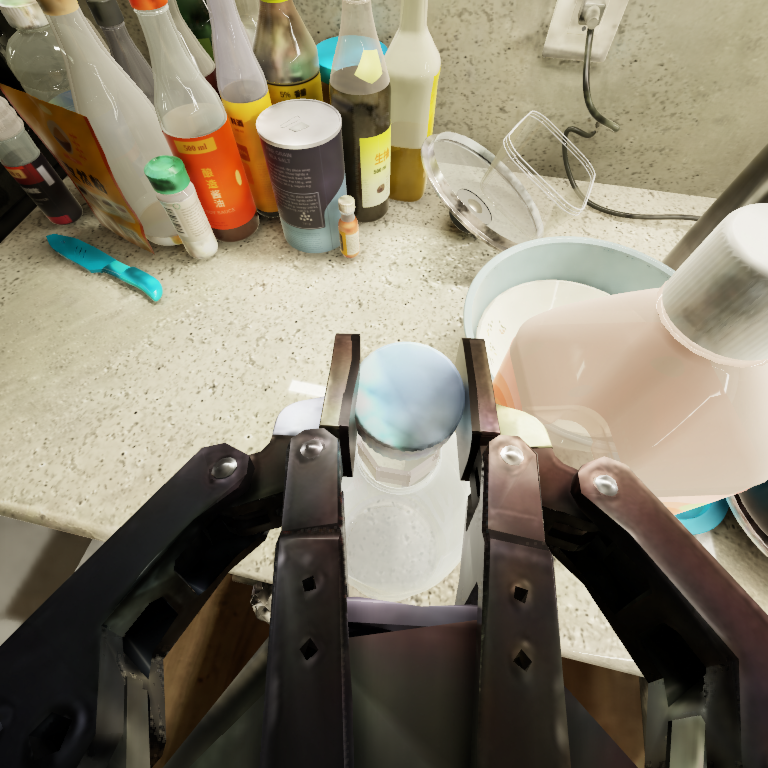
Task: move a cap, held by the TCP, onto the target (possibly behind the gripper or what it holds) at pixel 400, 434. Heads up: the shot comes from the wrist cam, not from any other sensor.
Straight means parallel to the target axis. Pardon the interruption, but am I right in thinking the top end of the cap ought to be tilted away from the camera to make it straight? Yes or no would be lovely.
Yes

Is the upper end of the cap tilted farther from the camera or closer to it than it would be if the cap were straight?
closer

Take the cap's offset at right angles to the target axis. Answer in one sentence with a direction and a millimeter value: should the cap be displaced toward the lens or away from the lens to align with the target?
It should be displaced 6.4 mm toward the lens.

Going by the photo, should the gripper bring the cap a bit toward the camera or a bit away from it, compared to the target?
A bit toward the camera, 6.4 mm.
